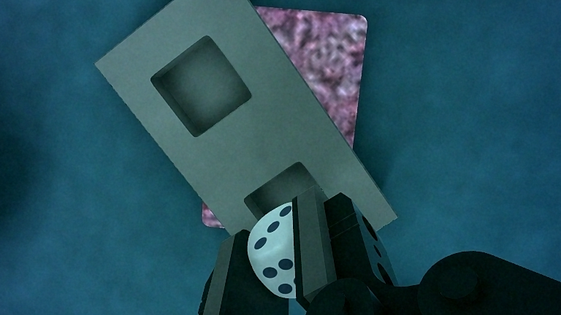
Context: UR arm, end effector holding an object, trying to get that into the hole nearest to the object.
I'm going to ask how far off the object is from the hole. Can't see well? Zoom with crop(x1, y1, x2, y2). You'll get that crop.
crop(200, 130, 370, 300)
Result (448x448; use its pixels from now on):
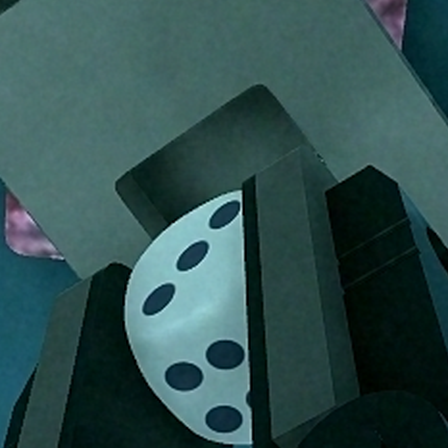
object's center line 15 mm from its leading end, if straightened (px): [242, 323]
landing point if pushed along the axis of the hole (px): [237, 202]

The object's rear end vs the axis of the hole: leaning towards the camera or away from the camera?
away
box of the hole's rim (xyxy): [108, 77, 369, 324]

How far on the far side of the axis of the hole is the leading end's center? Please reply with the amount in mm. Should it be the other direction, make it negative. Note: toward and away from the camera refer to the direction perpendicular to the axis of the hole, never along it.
-0.3
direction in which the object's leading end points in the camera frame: [-0.01, -0.44, 0.90]
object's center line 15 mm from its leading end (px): [246, 355]
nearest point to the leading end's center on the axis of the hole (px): [242, 262]
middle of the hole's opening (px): [239, 204]

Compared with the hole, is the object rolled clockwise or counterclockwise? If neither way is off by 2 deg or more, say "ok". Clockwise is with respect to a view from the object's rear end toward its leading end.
ok

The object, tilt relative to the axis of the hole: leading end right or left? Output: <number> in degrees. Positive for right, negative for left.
-1

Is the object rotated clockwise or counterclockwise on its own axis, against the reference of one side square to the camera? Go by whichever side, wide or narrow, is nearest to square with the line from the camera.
counterclockwise

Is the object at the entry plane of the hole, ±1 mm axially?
no
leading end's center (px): [240, 260]
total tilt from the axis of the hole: 14 deg
